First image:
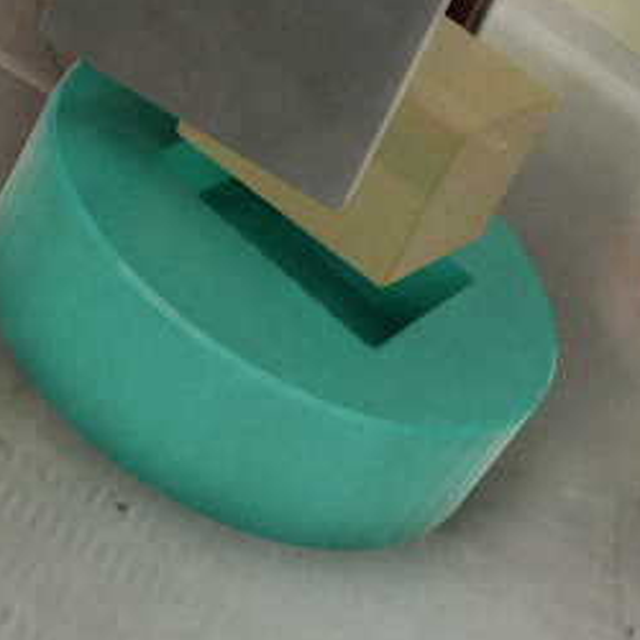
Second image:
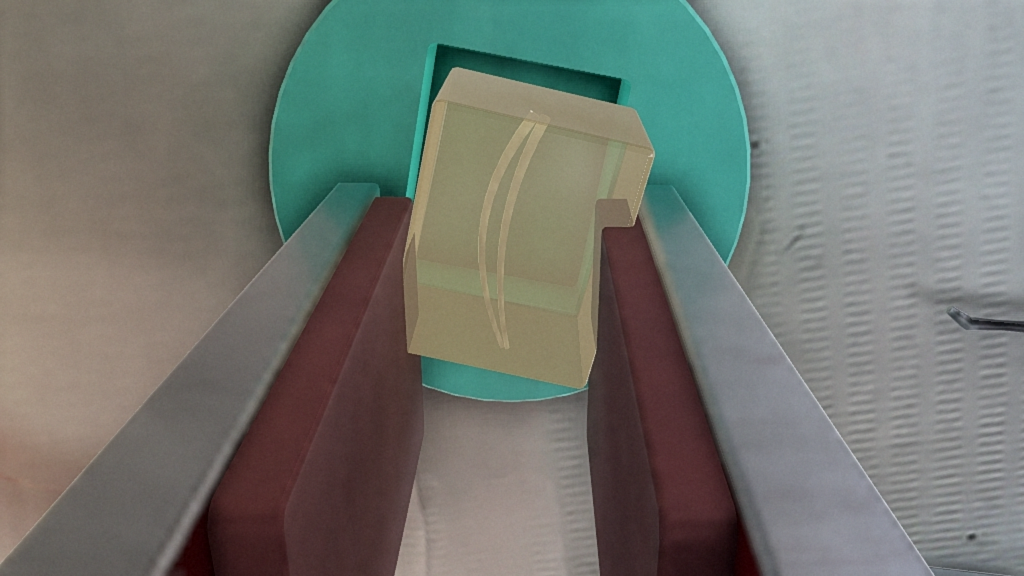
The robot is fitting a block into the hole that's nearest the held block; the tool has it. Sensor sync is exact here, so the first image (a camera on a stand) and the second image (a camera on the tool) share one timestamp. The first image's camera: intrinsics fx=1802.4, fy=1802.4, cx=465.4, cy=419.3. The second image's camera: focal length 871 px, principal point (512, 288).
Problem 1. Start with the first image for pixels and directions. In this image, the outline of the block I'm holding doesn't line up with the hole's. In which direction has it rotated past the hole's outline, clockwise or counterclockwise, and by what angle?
Clockwise, 2°.
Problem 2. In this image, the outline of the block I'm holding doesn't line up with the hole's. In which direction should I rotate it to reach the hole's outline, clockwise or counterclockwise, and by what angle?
Counterclockwise, 2°.
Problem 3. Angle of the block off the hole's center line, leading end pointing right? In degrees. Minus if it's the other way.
6
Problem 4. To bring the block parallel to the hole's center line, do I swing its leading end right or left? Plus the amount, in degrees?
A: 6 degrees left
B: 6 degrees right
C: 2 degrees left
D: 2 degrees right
A
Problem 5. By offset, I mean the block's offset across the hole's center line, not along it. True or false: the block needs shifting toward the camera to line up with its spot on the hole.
False
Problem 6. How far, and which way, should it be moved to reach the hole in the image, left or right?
1 mm right
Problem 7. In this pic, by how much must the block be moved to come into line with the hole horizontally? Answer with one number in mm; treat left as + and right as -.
-1 mm
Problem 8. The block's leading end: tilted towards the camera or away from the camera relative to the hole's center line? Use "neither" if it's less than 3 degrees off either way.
neither
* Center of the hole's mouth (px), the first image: (320, 220)
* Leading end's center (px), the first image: (331, 187)
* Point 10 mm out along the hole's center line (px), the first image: (382, 125)
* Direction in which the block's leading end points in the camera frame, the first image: [-0.44, 0.73, 0.52]
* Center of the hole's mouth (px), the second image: (508, 184)
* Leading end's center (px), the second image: (518, 198)
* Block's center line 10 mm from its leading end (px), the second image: (515, 237)
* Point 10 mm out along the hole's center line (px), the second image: (505, 208)
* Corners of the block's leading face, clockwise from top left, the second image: (451, 64), (638, 108), (578, 317), (410, 281)
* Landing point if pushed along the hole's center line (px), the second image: (519, 190)
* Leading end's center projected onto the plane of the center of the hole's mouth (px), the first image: (310, 220)
